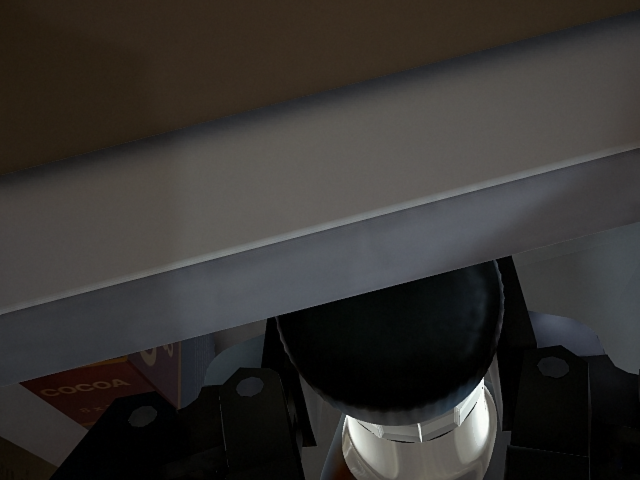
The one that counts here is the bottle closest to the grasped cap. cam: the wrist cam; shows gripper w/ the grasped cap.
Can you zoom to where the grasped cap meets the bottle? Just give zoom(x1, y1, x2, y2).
zoom(220, 140, 560, 480)
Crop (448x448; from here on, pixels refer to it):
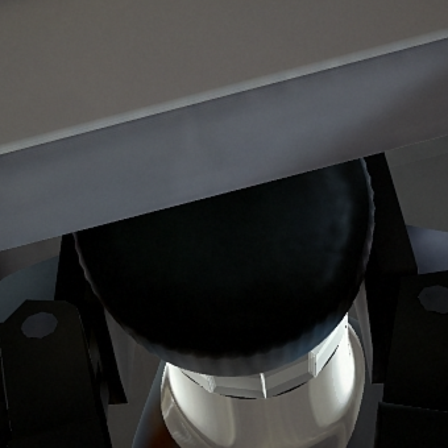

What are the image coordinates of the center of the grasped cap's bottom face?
(226, 235)

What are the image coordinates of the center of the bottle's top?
(244, 275)

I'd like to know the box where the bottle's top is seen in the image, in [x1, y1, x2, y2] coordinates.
[142, 183, 350, 377]

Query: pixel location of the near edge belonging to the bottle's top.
(261, 378)

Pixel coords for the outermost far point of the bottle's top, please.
(230, 183)

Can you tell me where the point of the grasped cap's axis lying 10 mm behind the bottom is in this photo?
(222, 214)

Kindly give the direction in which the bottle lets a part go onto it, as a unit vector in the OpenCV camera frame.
[0.15, 0.51, 0.85]

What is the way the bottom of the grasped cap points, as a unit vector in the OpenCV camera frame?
[0.15, 0.39, 0.91]

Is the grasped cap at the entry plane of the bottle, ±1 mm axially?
No

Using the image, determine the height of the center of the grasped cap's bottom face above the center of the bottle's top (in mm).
23.0

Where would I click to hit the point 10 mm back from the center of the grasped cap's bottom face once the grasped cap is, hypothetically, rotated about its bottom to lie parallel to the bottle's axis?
(221, 205)

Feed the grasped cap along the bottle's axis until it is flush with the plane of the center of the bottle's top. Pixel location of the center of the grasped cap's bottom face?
(236, 292)

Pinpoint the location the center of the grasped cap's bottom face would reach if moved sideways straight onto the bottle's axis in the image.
(236, 216)

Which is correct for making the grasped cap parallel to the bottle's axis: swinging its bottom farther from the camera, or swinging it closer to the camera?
Closer

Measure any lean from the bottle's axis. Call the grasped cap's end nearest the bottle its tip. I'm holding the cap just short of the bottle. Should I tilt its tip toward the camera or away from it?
Toward the camera.

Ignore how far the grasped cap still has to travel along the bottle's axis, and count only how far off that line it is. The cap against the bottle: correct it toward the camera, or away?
away
